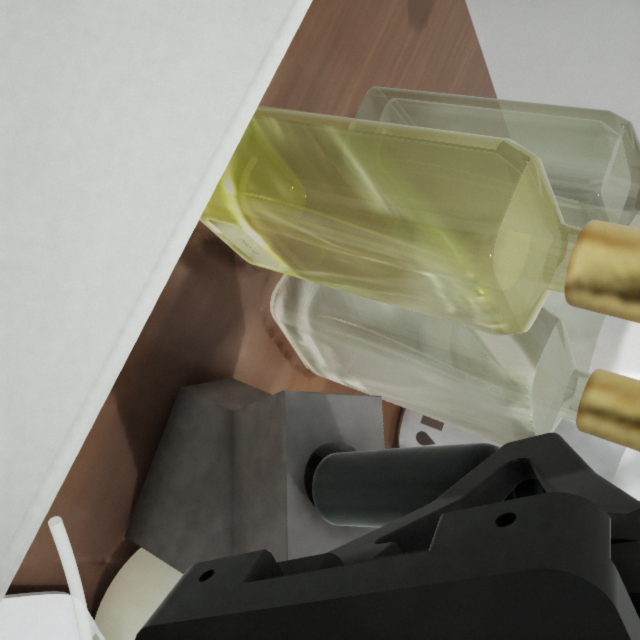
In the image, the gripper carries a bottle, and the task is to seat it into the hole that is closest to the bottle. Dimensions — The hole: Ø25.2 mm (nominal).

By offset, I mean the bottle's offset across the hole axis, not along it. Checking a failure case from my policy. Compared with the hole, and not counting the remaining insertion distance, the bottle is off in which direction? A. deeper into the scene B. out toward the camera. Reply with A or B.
B
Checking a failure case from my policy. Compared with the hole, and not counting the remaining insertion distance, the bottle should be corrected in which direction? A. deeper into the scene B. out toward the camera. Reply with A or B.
A
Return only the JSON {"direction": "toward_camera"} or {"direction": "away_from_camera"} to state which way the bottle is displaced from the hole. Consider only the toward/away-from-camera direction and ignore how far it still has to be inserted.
{"direction": "toward_camera"}
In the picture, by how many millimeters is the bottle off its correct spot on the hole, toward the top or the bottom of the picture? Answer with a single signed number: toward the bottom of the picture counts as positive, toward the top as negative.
+3.0 mm
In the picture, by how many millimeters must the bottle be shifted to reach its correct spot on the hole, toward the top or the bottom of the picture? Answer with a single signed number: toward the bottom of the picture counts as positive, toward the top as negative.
-3.0 mm
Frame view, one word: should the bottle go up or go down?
up
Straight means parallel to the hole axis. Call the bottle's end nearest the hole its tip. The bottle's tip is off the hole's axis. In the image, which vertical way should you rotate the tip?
Down
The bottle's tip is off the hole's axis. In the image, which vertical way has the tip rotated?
Up
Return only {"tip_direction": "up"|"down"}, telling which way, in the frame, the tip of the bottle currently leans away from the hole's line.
{"tip_direction": "up"}
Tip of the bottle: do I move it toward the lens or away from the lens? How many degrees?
Away from the lens, 14°
